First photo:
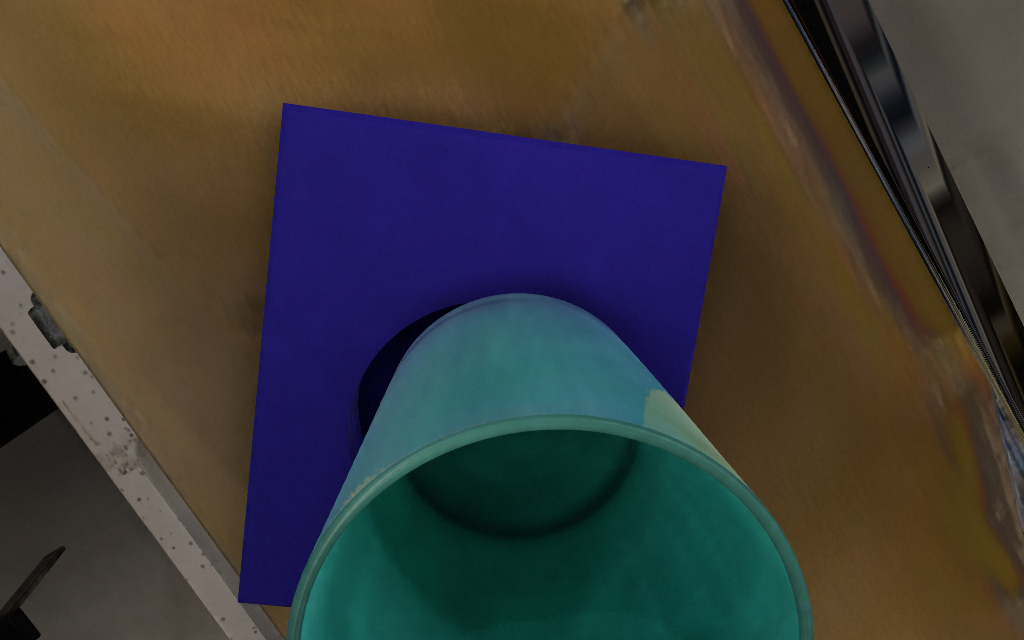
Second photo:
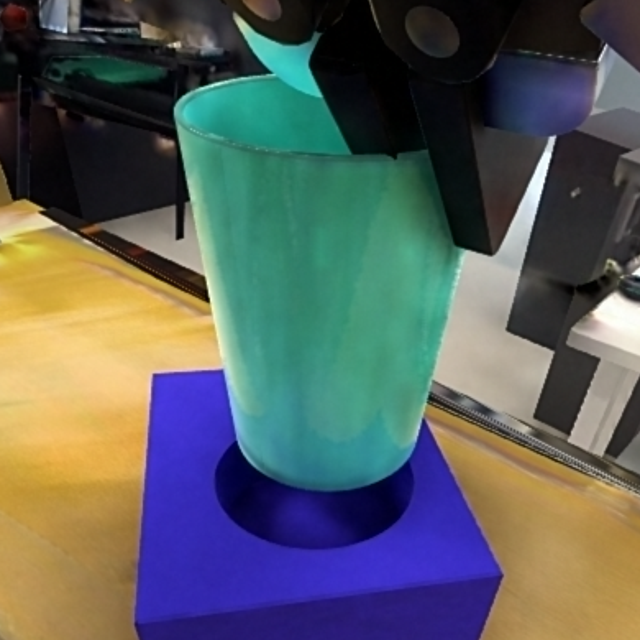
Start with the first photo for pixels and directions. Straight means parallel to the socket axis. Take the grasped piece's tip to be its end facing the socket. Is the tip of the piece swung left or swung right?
It's swung right.
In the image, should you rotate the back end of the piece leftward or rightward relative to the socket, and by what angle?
Rightward, 2°
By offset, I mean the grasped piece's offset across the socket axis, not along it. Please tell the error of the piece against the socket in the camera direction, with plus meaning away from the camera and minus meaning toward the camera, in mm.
-4.5 mm
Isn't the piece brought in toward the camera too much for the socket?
Yes
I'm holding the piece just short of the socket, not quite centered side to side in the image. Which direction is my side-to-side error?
Rightward.
